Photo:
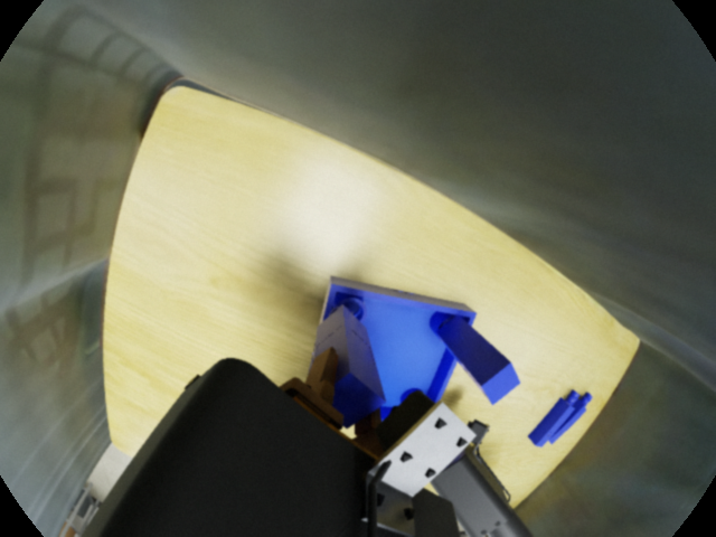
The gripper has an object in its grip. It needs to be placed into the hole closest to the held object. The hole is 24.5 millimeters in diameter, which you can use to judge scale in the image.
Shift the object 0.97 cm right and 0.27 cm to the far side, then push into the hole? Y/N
Yes. It's already straight, so go ahead.
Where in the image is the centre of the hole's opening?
(350, 313)
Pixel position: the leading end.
(340, 316)
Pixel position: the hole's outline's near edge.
(348, 301)
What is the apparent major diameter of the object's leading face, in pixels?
22 px
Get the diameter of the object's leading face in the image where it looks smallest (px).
20 px
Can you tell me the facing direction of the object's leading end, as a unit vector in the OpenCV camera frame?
[-0.09, -0.23, 0.97]
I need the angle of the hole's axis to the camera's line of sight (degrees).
23 degrees
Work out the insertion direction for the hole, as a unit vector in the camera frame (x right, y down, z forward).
[-0.12, -0.23, 0.96]
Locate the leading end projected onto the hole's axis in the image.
(351, 316)
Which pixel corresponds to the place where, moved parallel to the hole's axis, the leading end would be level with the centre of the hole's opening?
(340, 312)
